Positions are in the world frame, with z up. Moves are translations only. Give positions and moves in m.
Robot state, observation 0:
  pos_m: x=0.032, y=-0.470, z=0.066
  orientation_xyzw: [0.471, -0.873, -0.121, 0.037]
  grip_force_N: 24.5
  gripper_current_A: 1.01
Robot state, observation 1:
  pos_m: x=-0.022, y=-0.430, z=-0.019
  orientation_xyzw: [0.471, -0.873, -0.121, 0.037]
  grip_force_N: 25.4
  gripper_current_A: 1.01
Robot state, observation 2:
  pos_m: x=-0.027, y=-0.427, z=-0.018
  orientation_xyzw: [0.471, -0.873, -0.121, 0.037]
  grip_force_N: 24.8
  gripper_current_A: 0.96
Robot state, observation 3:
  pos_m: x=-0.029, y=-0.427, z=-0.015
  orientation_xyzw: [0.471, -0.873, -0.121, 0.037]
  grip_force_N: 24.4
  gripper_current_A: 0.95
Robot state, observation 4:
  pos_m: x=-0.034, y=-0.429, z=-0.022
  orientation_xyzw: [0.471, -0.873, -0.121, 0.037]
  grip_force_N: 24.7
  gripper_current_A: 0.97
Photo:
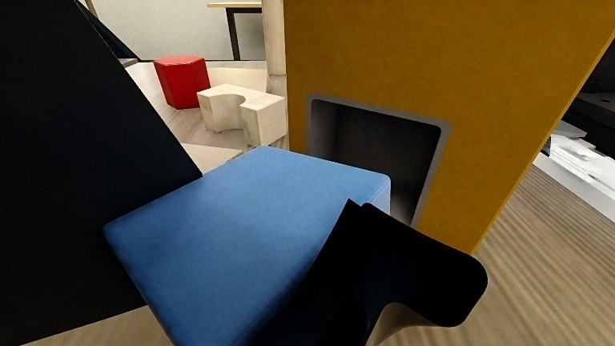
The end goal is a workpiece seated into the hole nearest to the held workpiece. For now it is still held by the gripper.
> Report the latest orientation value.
[0.471, -0.873, -0.121, 0.037]
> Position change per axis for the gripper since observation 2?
x=-0.007, y=-0.002, z=-0.004
